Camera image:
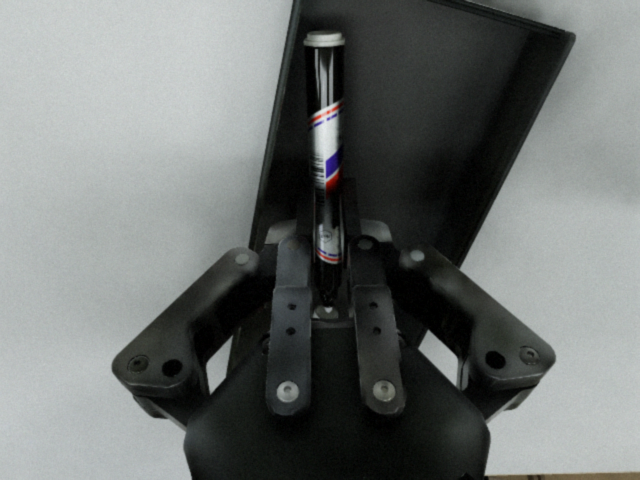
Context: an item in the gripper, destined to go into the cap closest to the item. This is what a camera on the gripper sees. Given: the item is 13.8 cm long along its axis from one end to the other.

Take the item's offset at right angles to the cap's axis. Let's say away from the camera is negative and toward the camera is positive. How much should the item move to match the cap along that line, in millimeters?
-5.0 mm
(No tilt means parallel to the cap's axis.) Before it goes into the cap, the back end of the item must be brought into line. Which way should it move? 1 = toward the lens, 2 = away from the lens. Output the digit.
2
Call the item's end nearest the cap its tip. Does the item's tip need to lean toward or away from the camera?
It needs to lean toward the camera.
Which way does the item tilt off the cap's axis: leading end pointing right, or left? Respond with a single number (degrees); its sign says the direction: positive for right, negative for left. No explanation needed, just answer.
14
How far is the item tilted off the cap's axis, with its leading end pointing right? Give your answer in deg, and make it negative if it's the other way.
14
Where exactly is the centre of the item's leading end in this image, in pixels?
(328, 312)
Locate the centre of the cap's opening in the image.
(326, 312)
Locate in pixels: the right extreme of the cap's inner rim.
(336, 315)
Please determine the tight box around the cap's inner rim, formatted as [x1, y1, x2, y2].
[316, 304, 336, 319]
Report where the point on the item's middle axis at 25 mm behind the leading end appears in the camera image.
(327, 275)
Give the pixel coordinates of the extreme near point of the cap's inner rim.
(324, 318)
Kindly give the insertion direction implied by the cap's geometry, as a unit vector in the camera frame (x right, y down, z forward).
[-0.23, 0.82, 0.52]
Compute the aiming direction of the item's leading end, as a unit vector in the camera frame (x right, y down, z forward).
[0.02, 0.84, 0.54]
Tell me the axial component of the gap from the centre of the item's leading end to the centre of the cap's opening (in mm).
4.7
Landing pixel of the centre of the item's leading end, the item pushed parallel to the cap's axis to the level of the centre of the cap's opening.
(326, 318)
